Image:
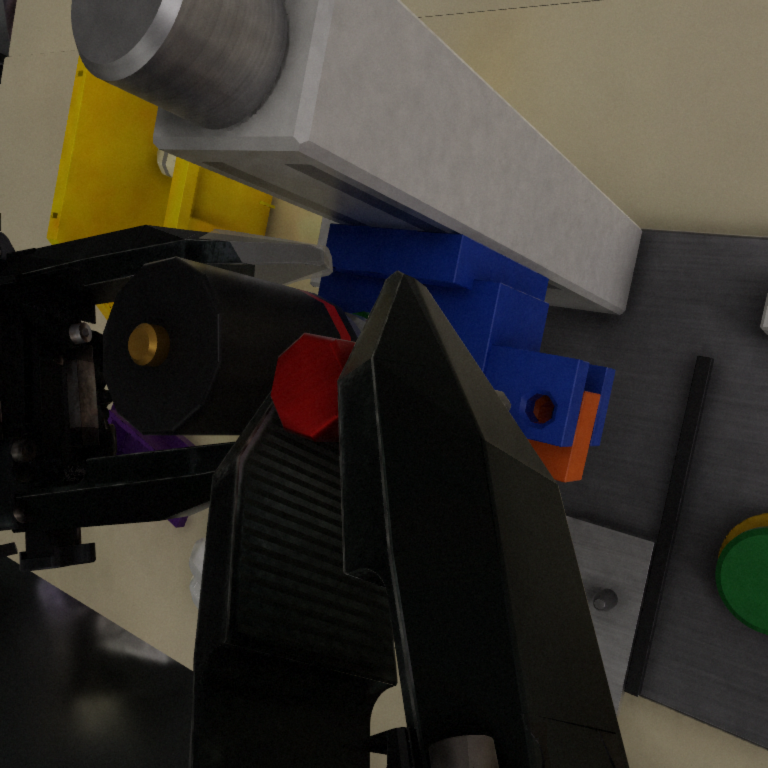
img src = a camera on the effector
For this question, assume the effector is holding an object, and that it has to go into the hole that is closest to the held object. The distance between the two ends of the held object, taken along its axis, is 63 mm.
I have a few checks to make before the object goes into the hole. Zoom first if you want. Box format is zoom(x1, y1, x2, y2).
zoom(480, 340, 610, 470)
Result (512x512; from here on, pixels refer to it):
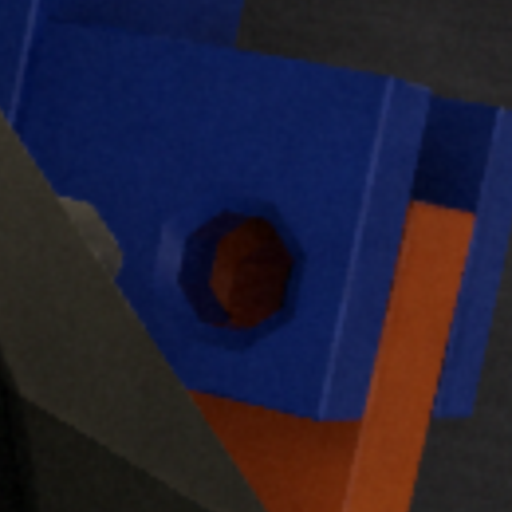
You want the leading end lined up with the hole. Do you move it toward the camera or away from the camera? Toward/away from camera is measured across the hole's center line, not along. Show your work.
Leading end at x=102, y=258, hole at x=228, y=270
Gap along the axis ≈ 29.1 mm
Pushed straight in, it lands at x=293, y=276
Its miss has a component of 65.1 px toward the camera
Scale that way ≈ 15.11 px/mm
Offset = 65.1 / 15.11 = 4.3 mm
Final answer: away
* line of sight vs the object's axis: 27°
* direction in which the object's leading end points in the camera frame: [0.60, 0.07, 0.80]
